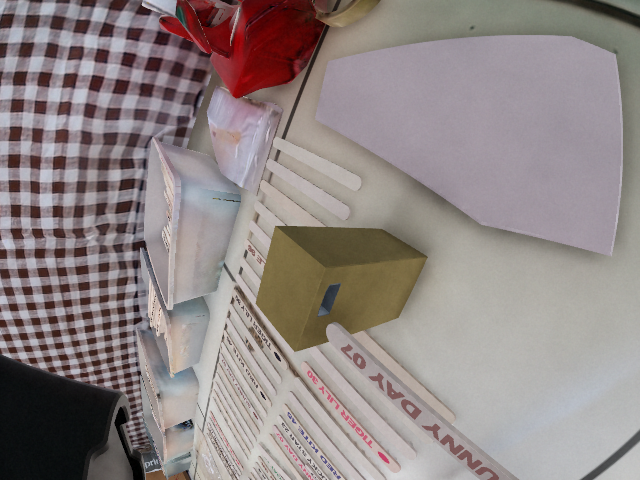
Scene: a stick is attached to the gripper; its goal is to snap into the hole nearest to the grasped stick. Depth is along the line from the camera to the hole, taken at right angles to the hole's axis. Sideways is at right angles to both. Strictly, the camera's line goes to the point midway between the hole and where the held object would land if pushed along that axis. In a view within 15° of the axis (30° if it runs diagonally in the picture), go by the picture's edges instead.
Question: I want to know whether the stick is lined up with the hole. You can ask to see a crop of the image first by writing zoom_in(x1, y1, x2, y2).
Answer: zoom_in(250, 240, 420, 410)
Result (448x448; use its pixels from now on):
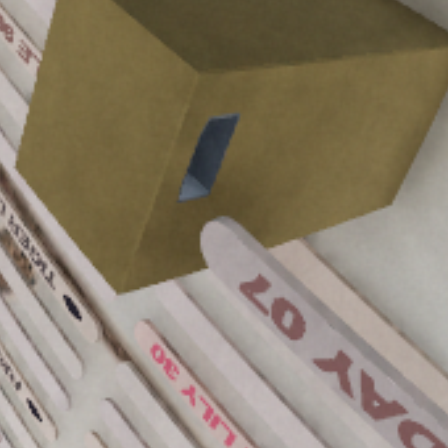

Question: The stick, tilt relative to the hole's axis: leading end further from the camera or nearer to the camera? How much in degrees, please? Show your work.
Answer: If it were straight, the stick would be seen about 61° from end-on
It's seen about 64° from end-on
Its tail end leans 64 - 61 = 3° further from the camera, so its leading end points nearer to the camera
Final answer: Nearer, 3 degrees

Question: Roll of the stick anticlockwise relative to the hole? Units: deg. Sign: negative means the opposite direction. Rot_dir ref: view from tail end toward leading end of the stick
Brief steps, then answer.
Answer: Across its leading end, its midline runs from (200, 232) to (211, 226)
Matched to the hole, that would run from (200, 231) to (211, 228)
So it's rolled about 12° anticlockwise
Final answer: 12

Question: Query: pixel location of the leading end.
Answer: (206, 229)

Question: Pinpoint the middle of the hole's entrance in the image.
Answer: (207, 158)

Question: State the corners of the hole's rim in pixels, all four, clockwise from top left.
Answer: (206, 120), (239, 115), (208, 193), (176, 200)

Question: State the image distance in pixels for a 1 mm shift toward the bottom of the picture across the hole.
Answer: 7.0

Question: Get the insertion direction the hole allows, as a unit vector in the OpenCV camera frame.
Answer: [-0.60, -0.45, 0.66]

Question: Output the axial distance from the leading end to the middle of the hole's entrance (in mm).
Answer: 7.2 mm

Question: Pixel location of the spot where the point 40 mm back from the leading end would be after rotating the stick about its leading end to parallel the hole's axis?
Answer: (416, 428)

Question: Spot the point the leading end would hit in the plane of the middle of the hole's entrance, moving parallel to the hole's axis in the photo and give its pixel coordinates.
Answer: (175, 199)
